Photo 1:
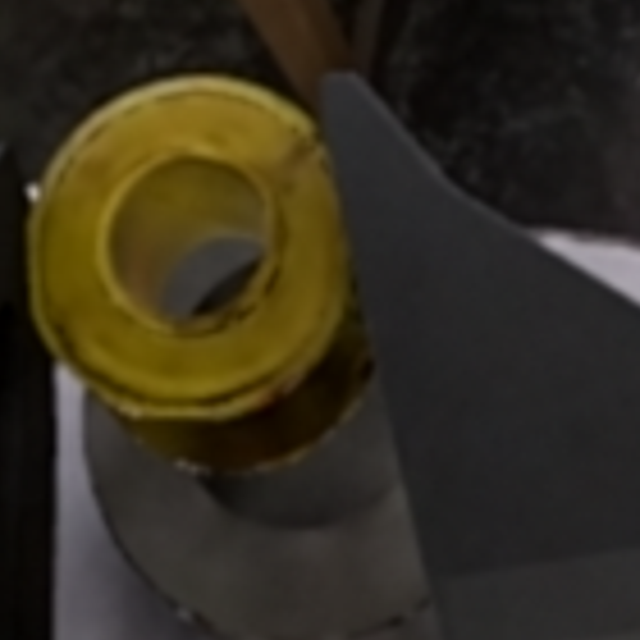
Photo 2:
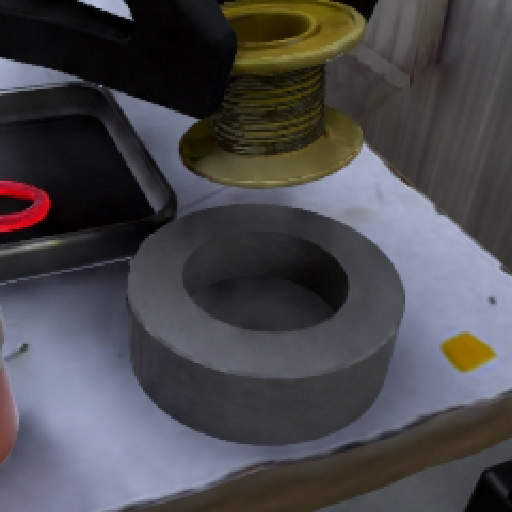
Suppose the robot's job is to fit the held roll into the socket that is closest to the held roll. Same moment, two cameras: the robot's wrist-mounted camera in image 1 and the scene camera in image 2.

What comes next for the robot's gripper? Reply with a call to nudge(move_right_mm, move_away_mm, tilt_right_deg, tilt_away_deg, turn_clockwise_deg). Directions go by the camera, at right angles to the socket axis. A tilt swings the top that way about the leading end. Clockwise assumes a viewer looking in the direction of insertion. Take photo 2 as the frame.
nudge(1.7, -2.3, 8, -2, 0)
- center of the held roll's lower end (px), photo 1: (230, 306)
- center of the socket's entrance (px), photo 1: (298, 380)
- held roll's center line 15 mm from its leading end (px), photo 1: (197, 256)
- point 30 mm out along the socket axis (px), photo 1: (225, 267)
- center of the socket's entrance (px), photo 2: (265, 277)
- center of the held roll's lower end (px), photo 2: (269, 145)
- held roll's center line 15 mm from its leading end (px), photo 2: (265, 59)
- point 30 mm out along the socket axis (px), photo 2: (280, 137)
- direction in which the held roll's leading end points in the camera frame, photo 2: [0.10, 0.76, 0.64]
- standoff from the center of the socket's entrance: 27 mm
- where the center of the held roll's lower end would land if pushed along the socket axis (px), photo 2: (257, 269)
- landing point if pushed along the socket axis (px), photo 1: (296, 405)

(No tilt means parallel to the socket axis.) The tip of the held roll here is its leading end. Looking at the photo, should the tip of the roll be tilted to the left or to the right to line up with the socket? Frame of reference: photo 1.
To the right.

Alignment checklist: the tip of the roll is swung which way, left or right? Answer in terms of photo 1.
left
